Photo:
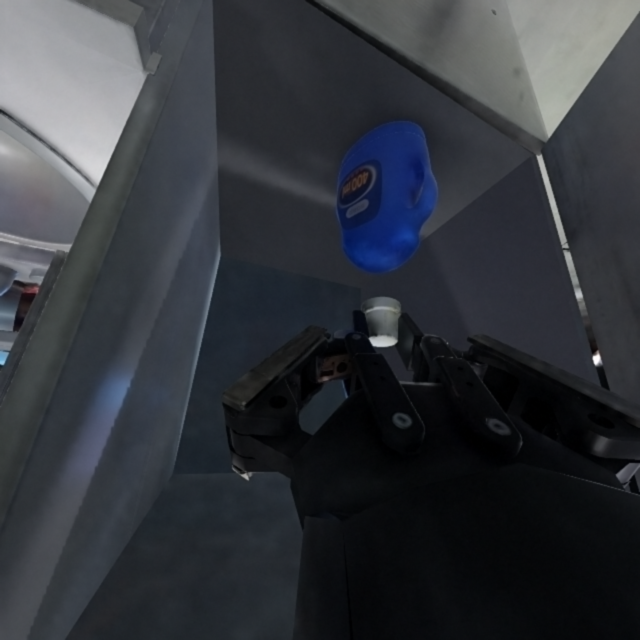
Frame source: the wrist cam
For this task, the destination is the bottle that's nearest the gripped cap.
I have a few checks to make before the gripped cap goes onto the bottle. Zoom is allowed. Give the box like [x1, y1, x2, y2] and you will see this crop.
[310, 230, 450, 370]
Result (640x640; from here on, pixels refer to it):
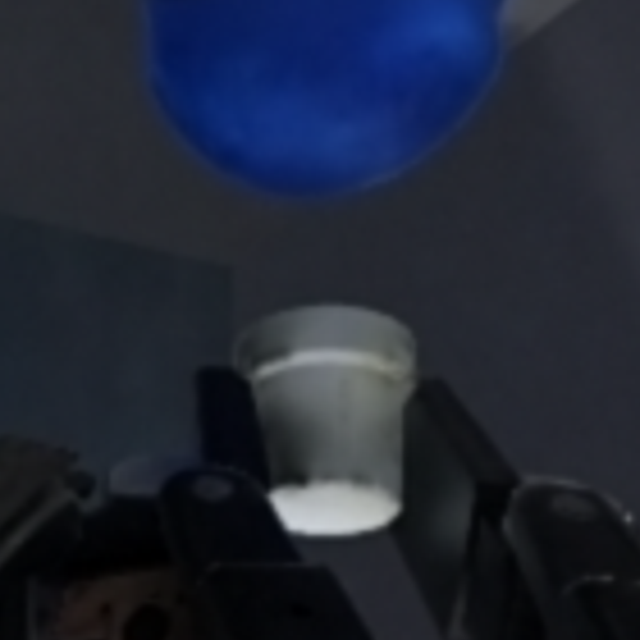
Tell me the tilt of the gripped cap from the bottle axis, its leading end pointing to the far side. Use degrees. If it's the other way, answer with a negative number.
7
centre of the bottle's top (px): (334,175)
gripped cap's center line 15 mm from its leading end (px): (324,444)
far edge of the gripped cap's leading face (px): (323,389)
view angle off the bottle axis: 60 degrees
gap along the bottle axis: 28.3 mm
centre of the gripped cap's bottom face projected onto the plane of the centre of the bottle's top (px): (318,175)
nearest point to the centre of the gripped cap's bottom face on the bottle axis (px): (338,349)
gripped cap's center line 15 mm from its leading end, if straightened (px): (324,449)
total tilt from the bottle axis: 7 degrees
